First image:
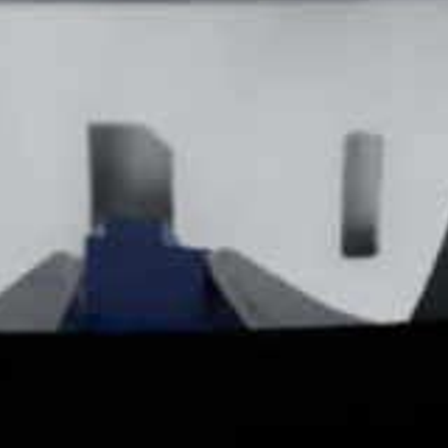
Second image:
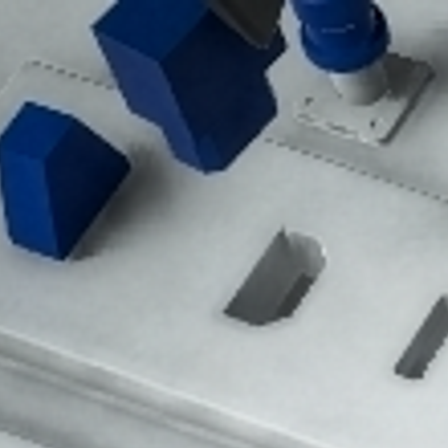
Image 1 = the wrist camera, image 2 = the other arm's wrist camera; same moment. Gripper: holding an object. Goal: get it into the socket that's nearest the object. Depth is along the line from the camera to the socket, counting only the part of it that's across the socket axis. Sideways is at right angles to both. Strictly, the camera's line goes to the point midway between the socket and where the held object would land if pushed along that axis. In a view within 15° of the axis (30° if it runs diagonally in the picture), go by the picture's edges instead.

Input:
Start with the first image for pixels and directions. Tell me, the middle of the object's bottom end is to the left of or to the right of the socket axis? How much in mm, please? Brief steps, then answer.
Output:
Leading end at [131, 288], socket at [132, 195]
Gap along the axis ≈ 29.7 mm
Pushed straight in, it lands at [130, 176]
Its miss has a component of 1.6 px left
Scale that way ≈ 8.56 px/mm
Offset = 1.6 / 8.56 = 0.2 mm
Answer: 0.2 mm left
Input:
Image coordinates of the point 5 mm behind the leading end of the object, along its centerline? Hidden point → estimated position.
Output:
[132, 311]
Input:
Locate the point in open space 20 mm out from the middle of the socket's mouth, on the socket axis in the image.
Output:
[133, 268]
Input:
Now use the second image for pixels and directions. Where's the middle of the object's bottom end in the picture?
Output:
[231, 130]
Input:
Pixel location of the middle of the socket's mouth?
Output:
[280, 279]
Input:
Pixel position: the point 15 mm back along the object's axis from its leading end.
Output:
[199, 54]
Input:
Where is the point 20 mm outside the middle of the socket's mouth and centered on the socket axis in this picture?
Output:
[243, 189]
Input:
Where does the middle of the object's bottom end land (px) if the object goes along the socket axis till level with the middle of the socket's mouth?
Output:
[287, 267]
